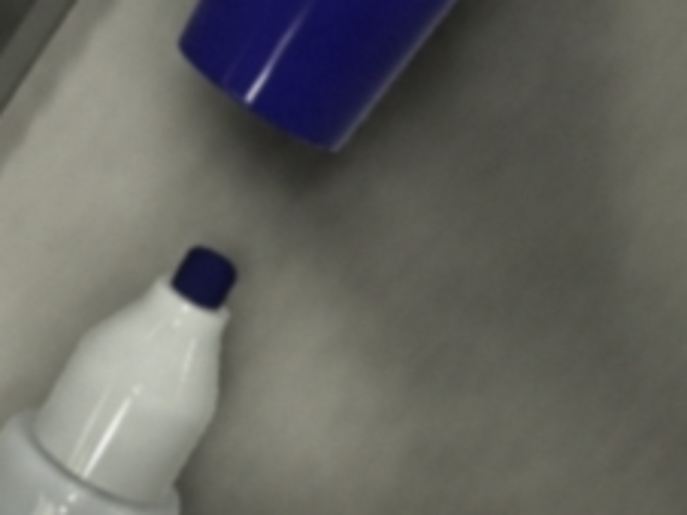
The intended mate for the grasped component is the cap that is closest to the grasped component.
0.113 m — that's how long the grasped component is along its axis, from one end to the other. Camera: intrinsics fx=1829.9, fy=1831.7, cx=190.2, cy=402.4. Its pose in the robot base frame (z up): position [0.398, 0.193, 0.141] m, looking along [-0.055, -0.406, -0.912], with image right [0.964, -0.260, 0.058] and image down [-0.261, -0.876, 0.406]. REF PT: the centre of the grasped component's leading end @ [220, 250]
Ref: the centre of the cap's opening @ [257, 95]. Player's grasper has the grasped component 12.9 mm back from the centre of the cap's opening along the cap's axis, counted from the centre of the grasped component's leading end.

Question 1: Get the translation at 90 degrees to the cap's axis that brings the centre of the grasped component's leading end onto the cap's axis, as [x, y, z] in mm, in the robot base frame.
[-3.3, 3.6, 1.7]
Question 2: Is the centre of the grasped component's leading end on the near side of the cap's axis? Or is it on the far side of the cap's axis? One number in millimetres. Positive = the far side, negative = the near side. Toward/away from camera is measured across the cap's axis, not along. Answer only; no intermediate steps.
2.8
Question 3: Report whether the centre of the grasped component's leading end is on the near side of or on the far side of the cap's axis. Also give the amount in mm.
far side, 2.8 mm
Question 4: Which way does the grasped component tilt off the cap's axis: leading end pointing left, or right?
left
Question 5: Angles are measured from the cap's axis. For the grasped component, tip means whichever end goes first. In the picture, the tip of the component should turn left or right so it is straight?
right
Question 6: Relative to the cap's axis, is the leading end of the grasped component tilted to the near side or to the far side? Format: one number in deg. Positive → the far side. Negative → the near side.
1
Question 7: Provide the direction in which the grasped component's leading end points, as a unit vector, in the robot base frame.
[0.70, 0.71, -0.03]
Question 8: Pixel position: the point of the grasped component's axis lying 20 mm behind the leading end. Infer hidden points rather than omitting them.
[107, 445]
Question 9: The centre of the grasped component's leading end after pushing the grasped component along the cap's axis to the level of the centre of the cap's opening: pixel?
[306, 121]
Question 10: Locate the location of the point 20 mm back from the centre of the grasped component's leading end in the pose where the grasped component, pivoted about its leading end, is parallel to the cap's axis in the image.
[96, 437]
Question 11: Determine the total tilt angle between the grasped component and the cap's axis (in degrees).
4°
